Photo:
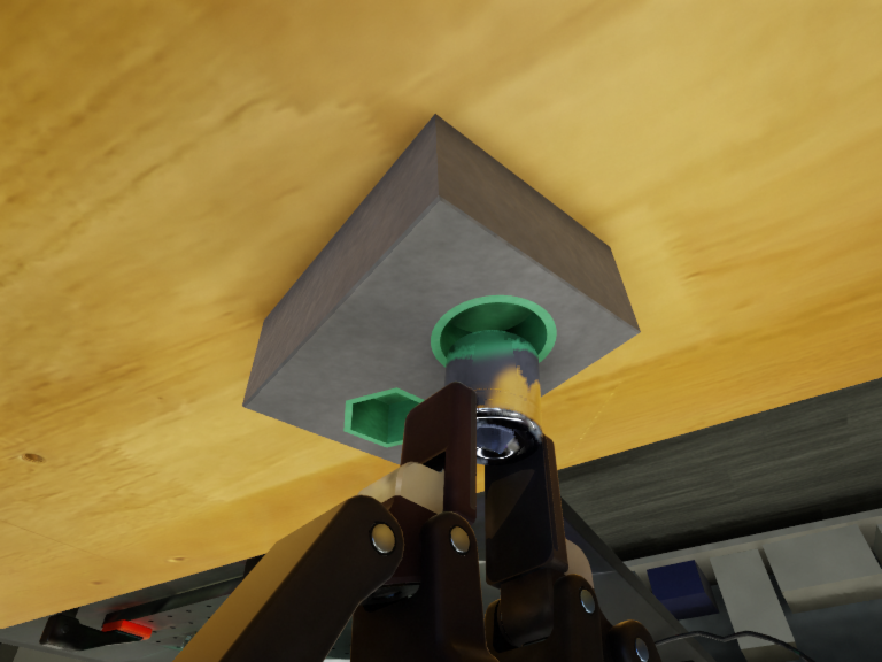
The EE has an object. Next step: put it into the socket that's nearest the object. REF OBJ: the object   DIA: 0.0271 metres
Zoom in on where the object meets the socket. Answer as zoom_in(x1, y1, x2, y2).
zoom_in(380, 240, 580, 440)
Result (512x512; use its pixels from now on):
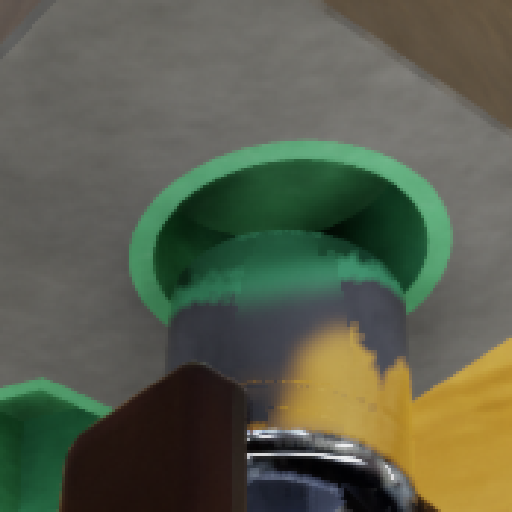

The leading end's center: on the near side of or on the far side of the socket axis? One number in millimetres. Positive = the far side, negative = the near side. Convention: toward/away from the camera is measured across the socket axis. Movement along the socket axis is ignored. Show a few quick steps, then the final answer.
Leading end at (287, 308), socket at (290, 257)
Gap along the axis ≈ 1.4 mm
Pushed straight in, it lands at (286, 298)
Its miss has a component of 40.8 px to the far side
Scale that way ≈ 5.67 px/mm
Offset = 40.8 / 5.67 = 7.2 mm
=> 7.2

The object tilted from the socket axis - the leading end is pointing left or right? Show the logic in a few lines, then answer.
Leading end at (287, 308)
20 mm back along its center line: (284, 451)
If it were straight, that would be at (303, 452)
The difference has a component of 19.2 px left
At about 9.42 px/mm, that's 19.2 / 9.42 = 2.0 mm
Its tail end leans asin(2.0 / 20) = 6° that way, so its leading end points right
=> Right
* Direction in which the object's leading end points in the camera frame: [0.08, -0.73, 0.68]
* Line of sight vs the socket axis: 49°
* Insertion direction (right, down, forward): [-0.03, -0.73, 0.68]
